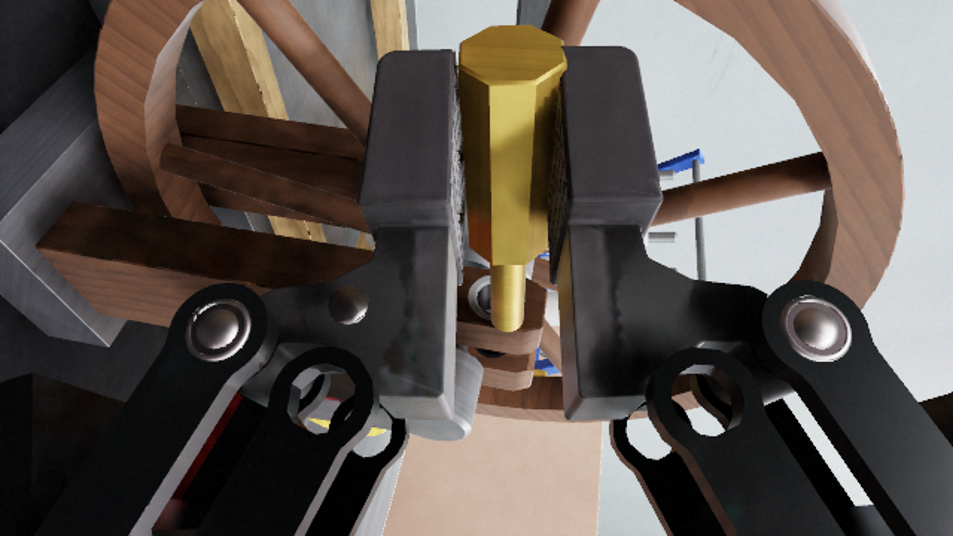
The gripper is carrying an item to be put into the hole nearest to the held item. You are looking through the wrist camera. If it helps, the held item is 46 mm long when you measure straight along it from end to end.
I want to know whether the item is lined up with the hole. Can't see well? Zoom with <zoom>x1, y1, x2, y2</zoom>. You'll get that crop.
<zoom>390, 150, 630, 390</zoom>
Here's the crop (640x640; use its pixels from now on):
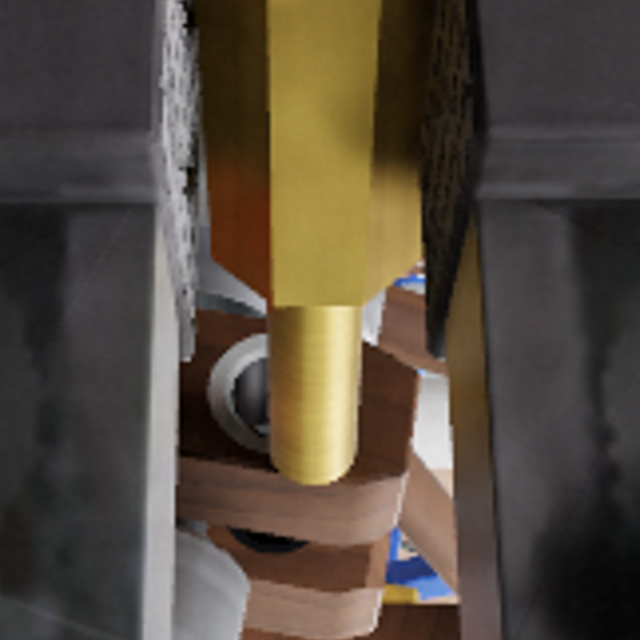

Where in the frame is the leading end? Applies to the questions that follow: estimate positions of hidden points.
(312,456)

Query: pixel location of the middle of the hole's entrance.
(282,393)

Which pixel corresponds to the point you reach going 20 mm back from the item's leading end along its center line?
(316,229)

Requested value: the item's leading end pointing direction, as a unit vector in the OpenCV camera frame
[0.03, 0.62, 0.78]

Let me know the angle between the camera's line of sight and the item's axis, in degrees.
33

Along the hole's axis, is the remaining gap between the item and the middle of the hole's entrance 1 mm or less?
yes

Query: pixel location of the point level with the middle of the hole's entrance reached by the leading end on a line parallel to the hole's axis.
(312,460)

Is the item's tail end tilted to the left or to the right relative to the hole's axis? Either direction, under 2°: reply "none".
none

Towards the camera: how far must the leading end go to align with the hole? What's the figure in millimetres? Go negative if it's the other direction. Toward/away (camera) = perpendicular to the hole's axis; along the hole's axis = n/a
-5

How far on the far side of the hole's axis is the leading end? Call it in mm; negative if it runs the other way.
-5

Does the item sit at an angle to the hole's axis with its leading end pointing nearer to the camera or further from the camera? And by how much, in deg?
1° nearer

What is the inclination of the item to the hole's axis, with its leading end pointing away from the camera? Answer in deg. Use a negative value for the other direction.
-1

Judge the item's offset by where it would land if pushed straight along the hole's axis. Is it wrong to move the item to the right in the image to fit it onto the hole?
Yes

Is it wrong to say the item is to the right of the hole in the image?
No
